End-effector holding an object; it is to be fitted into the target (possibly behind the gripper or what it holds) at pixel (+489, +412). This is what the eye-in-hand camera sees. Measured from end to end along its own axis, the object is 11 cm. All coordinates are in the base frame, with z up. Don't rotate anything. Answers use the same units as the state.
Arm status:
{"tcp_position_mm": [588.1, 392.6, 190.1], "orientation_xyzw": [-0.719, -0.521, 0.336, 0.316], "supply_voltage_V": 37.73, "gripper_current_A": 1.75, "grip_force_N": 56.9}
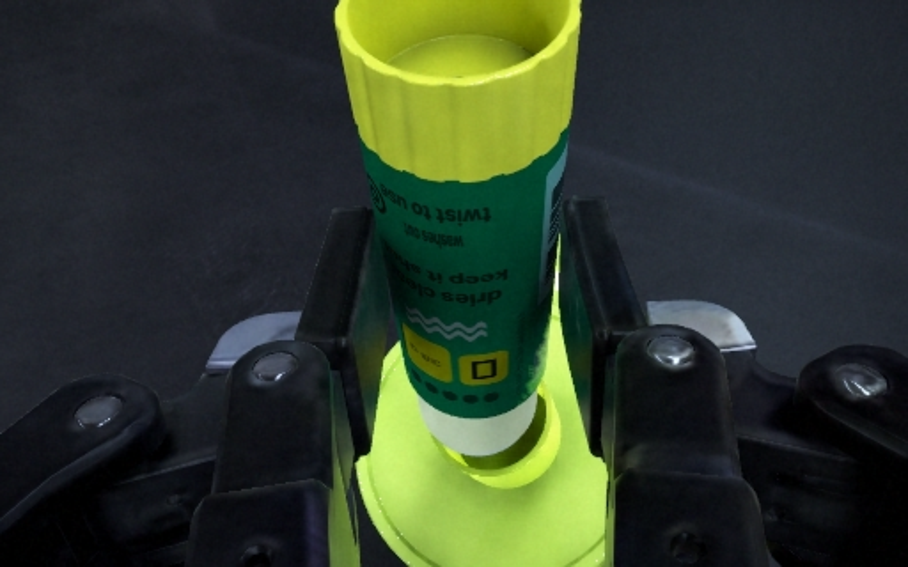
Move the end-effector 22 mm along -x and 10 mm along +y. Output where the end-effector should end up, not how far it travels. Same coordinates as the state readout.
[566.1, 402.6, 190.1]
